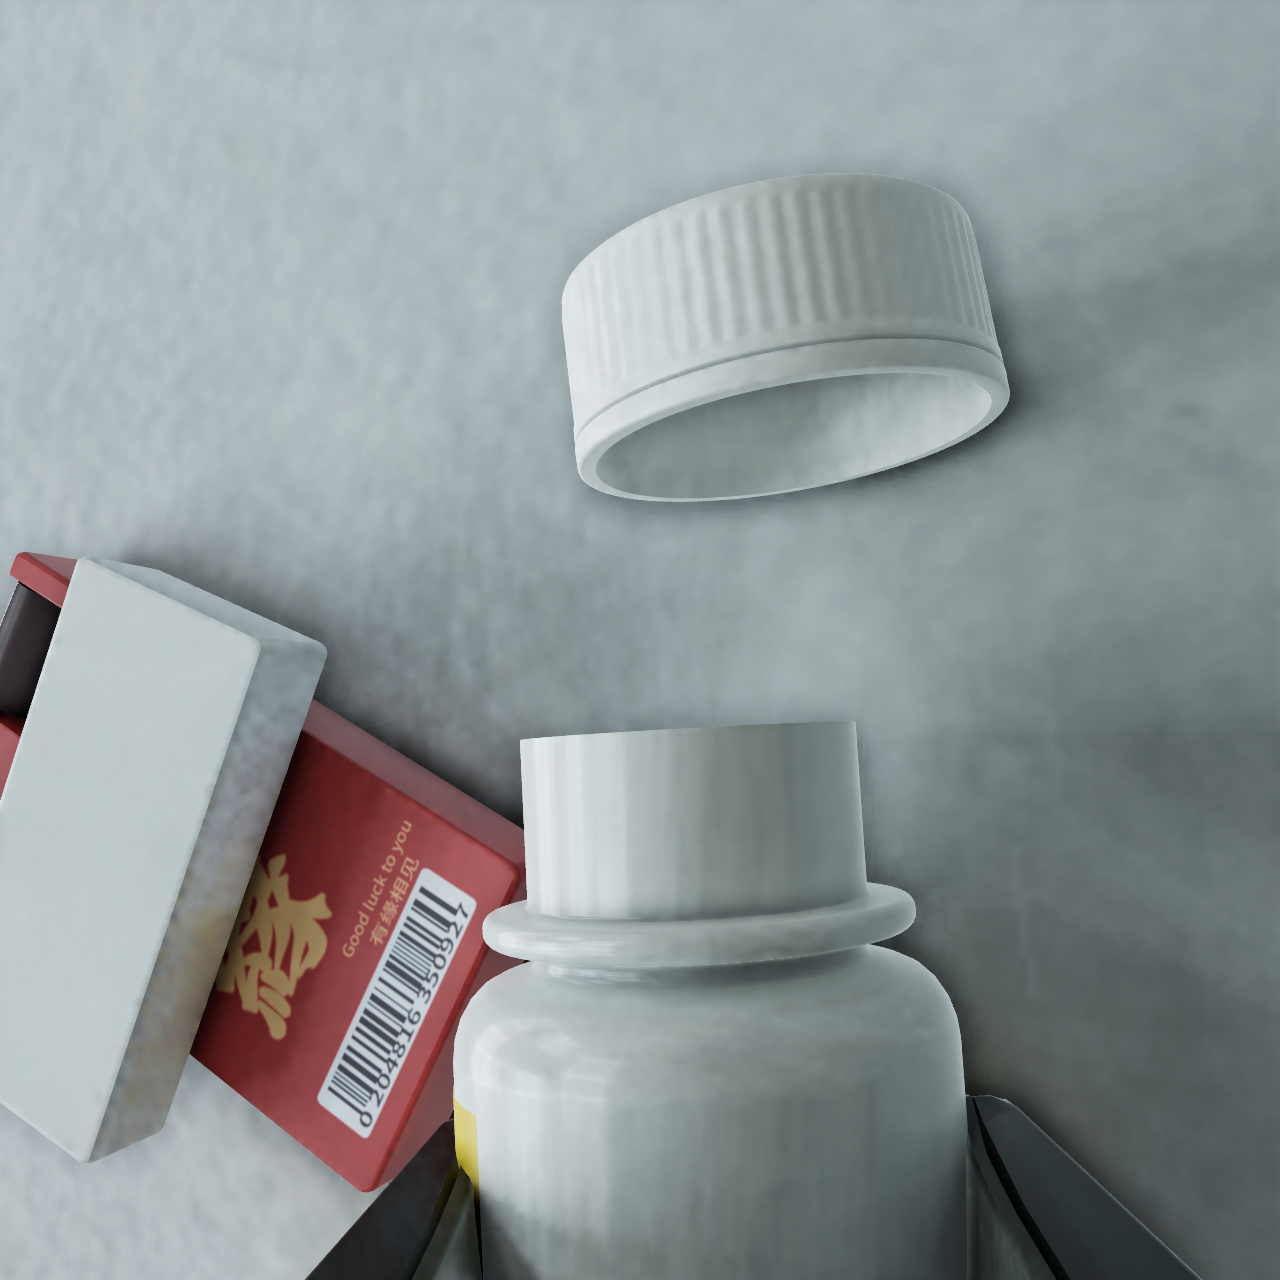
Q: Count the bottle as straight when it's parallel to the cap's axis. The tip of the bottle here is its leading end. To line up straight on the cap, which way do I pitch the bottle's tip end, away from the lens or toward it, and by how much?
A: Away from the lens, 2°
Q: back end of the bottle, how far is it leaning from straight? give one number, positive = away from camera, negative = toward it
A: +2°
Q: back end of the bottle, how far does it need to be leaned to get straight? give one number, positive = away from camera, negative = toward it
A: -2°
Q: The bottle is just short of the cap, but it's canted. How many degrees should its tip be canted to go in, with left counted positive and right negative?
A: +5°
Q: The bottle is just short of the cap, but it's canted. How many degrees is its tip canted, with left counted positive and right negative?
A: -5°
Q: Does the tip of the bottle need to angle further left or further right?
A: Further left
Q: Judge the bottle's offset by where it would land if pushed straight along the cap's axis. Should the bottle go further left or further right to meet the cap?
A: right
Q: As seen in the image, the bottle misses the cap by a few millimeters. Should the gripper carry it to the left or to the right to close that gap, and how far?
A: To the right, 10.9 mm
